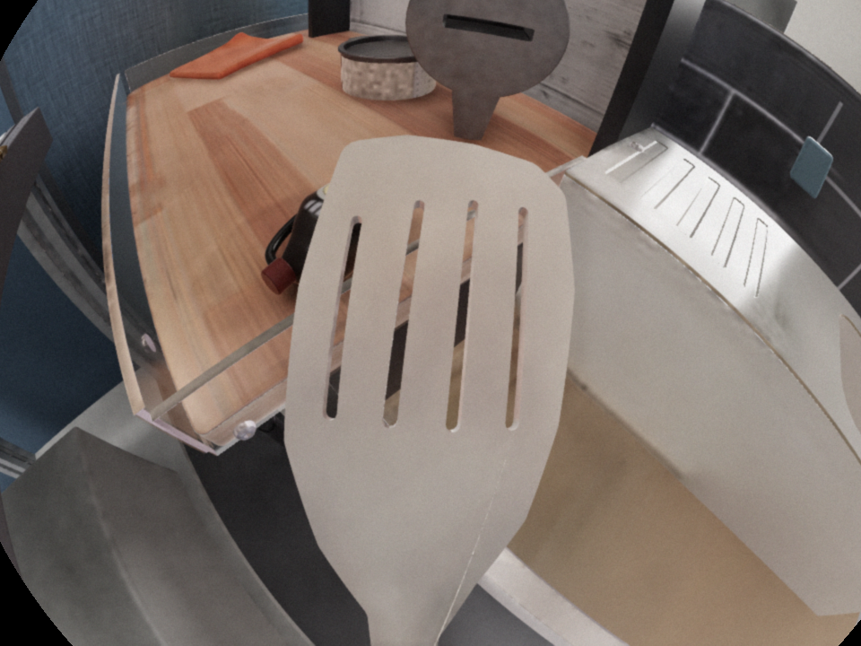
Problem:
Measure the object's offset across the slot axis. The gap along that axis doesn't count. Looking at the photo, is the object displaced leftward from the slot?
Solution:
Yes

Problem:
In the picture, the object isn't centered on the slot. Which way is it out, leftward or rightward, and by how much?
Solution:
Leftward, 8.7 mm

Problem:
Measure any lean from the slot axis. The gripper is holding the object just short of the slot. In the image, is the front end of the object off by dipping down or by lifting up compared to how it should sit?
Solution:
up

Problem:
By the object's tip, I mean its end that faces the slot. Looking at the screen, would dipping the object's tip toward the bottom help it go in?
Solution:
Yes

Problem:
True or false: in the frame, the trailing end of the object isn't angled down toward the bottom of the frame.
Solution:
False

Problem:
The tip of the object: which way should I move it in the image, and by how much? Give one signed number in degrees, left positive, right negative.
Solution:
2.2°

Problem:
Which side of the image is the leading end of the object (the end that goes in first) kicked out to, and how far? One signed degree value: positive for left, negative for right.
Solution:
-2.2°

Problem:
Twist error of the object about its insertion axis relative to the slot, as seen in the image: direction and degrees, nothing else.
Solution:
clockwise 3.2°
